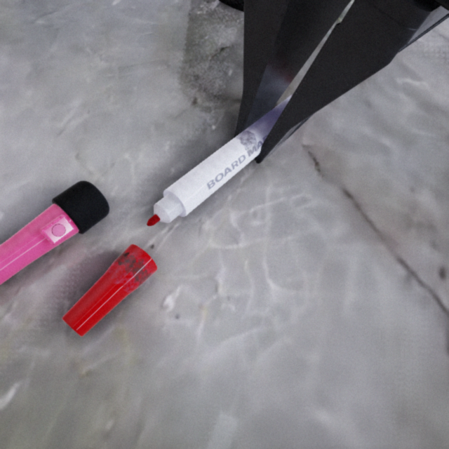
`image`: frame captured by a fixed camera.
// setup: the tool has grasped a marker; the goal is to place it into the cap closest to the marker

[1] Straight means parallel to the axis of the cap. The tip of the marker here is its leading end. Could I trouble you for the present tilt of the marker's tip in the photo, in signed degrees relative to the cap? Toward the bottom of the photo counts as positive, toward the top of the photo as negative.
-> -4°
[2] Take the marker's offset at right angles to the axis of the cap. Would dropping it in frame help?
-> Yes
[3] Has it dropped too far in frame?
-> No
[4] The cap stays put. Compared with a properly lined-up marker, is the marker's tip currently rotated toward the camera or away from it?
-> The tip is rotated 2° away from the camera.
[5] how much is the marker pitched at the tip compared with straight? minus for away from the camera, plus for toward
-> -2°
